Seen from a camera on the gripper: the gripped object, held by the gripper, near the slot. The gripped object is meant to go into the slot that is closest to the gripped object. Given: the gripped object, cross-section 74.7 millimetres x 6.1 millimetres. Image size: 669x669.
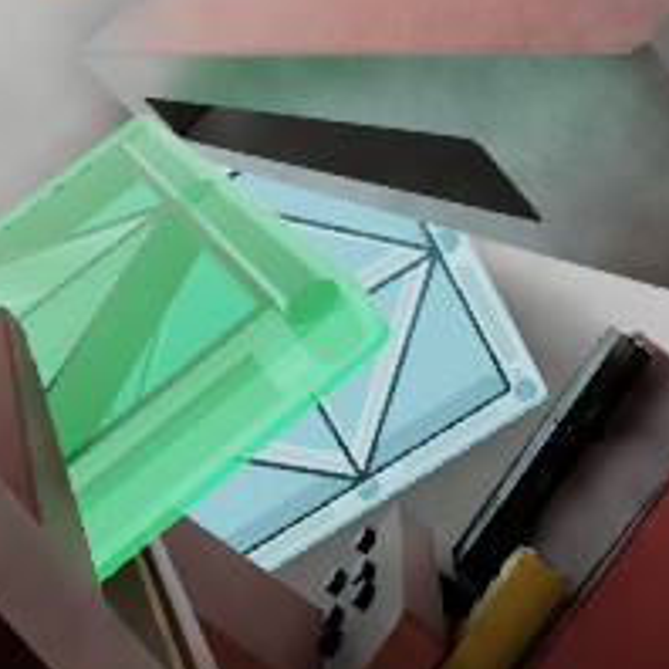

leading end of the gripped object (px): (232, 188)
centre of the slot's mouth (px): (276, 139)
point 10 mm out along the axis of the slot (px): (211, 209)
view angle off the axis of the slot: 76 deg
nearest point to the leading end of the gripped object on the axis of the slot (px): (238, 179)
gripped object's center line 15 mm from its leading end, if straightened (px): (136, 292)
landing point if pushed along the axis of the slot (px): (268, 149)

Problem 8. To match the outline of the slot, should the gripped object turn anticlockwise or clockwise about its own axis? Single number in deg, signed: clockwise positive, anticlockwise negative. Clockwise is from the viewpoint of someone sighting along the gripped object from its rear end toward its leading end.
-2

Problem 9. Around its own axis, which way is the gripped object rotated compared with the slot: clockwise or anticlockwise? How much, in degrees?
2 deg clockwise

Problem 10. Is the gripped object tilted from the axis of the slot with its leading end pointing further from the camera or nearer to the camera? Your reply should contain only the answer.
nearer

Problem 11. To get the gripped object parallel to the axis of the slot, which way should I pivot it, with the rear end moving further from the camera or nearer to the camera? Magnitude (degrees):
5 deg nearer

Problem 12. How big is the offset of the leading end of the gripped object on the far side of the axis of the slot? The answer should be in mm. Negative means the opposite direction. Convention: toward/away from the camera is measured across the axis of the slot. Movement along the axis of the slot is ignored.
5.9

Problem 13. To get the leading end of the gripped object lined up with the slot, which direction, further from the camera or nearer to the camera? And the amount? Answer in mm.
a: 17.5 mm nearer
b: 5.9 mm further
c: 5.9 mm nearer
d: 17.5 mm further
c

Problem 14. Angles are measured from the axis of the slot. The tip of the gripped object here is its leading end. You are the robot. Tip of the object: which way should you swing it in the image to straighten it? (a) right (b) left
b
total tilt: 11 deg
